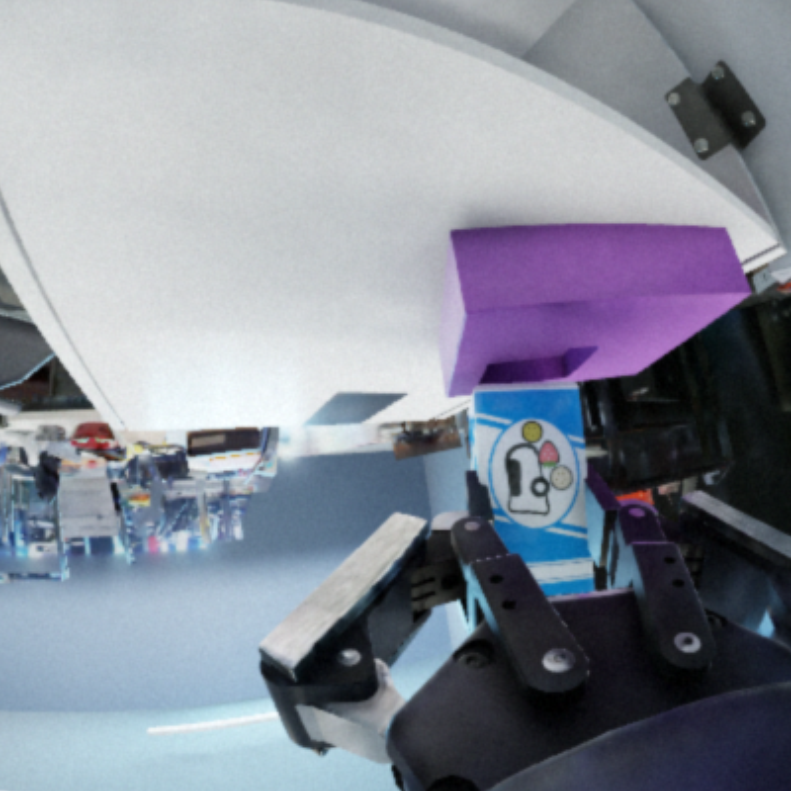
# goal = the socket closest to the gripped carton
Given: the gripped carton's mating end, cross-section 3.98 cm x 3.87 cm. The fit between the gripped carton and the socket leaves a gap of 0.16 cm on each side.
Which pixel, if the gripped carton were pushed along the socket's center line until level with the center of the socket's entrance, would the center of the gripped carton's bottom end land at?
(514, 373)
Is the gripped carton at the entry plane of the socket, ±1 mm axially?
No
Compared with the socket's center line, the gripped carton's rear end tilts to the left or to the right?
Left
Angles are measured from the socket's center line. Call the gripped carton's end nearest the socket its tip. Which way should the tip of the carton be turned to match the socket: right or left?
Left
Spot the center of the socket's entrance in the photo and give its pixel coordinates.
(534, 368)
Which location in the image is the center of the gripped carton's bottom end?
(518, 394)
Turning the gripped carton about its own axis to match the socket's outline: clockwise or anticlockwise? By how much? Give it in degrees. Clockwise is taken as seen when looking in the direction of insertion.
Clockwise, 2 degrees
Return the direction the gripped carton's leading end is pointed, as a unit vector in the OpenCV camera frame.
[-0.05, -0.98, 0.20]
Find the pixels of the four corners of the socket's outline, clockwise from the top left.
(490, 357), (603, 344), (568, 377), (476, 389)
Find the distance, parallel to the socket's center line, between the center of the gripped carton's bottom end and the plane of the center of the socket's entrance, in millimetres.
8.6 mm
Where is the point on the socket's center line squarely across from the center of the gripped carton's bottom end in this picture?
(539, 389)
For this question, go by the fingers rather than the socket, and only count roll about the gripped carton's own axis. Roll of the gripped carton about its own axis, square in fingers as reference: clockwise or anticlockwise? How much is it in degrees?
Clockwise, 1 degree
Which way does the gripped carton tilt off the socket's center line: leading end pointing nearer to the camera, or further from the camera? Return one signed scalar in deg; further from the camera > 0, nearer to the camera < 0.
1
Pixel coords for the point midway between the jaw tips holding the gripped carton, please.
(527, 487)
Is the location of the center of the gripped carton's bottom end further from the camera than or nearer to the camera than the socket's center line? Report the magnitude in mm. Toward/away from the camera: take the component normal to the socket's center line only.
Can't tell exactly from this view: probably between 6.0 mm nearer and 7.0 mm further. A closer look or another angle would help.
